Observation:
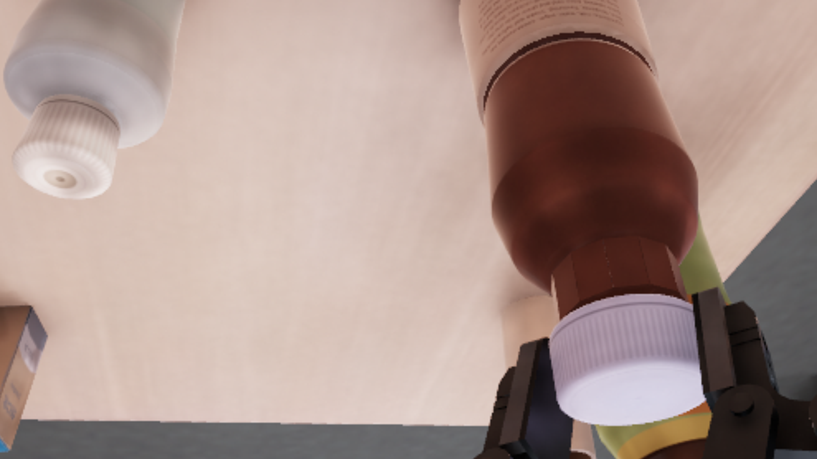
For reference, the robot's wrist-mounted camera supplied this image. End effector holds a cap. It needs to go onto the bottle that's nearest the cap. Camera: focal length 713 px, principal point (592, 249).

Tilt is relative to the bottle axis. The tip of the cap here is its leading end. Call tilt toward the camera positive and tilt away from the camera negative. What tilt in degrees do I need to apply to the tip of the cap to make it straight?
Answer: -3°
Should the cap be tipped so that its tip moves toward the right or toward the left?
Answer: Its tip should move toward the left.
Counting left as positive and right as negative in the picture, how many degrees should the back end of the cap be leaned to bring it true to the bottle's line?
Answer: -4°
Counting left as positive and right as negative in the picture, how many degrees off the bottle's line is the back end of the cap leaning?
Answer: 4°
